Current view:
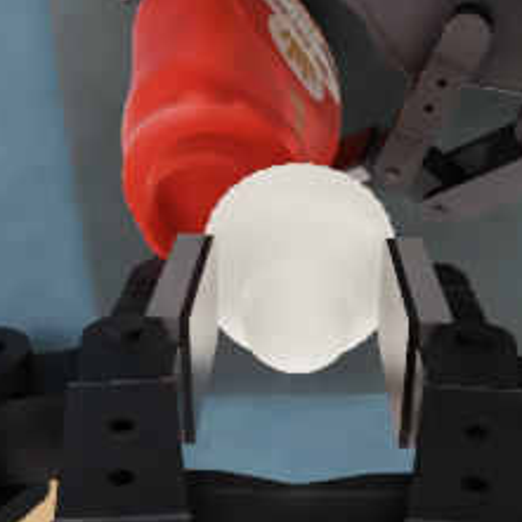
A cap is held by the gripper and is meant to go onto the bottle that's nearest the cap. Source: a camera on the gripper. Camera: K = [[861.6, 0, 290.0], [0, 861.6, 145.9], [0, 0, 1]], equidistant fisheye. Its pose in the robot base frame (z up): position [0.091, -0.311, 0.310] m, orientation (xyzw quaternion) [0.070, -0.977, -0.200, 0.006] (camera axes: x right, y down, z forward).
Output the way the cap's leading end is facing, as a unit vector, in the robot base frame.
[0.00, 0.00, -1.00]
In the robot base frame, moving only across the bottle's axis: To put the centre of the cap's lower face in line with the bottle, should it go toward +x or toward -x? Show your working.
Move to the right ≈ -19.5 mm, along [-1.00, -0.02, 0.00]
Move away from the viewer ≈ 0.4 mm, along [-0.02, 1.00, 0.00]
x: -19.5 × -1.0 + 0.4 × -0.02 = 19.5 mm
So: +x
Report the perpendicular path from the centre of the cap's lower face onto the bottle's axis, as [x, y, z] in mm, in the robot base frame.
[19.5, 0.8, 0.0]
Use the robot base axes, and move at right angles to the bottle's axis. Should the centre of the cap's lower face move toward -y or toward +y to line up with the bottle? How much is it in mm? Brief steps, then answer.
Move to the right ≈ -19.5 mm, along [-1.00, -0.02, 0.00]
Move away from the viewer ≈ 0.4 mm, along [-0.02, 1.00, 0.00]
y: -19.5 × -0.02 + 0.4 × 1.0 = 0.8 mm
So: +y, 0.8 mm
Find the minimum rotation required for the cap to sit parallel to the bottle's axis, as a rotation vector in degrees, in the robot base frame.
[0, 0, 0]
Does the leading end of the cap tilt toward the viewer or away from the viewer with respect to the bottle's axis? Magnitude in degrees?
0°
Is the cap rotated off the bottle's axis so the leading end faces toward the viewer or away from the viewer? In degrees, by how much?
0°
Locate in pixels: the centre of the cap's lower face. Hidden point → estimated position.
(299, 249)
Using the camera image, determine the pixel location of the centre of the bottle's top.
(208, 219)
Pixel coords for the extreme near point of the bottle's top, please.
(214, 153)
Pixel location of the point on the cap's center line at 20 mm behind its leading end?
(298, 304)
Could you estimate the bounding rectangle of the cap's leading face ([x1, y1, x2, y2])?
[204, 162, 394, 328]
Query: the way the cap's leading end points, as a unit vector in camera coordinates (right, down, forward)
[0.02, -0.39, 0.92]
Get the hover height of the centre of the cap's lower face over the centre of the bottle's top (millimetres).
9.2 mm
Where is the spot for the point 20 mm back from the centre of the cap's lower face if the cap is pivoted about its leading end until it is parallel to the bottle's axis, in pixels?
(298, 304)
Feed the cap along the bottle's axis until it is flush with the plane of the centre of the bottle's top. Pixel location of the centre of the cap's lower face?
(299, 228)
